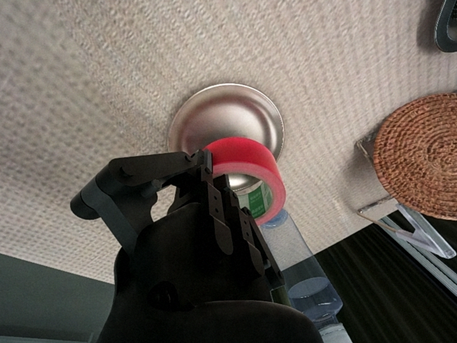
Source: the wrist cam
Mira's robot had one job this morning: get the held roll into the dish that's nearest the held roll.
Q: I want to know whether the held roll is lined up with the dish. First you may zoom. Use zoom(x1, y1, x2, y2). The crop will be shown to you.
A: zoom(120, 0, 350, 230)
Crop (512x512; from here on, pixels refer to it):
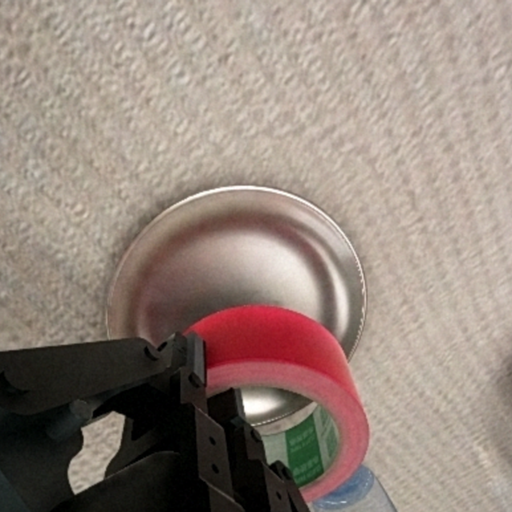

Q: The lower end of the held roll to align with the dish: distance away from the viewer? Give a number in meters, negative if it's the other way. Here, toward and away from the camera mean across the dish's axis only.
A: -0.0294

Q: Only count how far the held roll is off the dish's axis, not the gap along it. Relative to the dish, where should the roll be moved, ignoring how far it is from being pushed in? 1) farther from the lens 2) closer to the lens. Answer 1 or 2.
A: 2

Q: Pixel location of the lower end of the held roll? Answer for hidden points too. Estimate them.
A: [256, 388]

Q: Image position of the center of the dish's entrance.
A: [242, 330]

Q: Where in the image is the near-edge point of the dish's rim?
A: [197, 200]

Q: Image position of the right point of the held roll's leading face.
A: [349, 368]

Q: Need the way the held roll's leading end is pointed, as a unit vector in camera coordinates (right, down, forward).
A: [0.01, -0.63, 0.78]

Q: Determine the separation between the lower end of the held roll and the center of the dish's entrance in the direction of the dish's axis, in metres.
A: 0.0137 m

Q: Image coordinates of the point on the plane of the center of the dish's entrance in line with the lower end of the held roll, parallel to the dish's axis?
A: [251, 375]

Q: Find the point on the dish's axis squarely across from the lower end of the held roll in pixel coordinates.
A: [246, 342]

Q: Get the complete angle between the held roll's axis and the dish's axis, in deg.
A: 11 deg
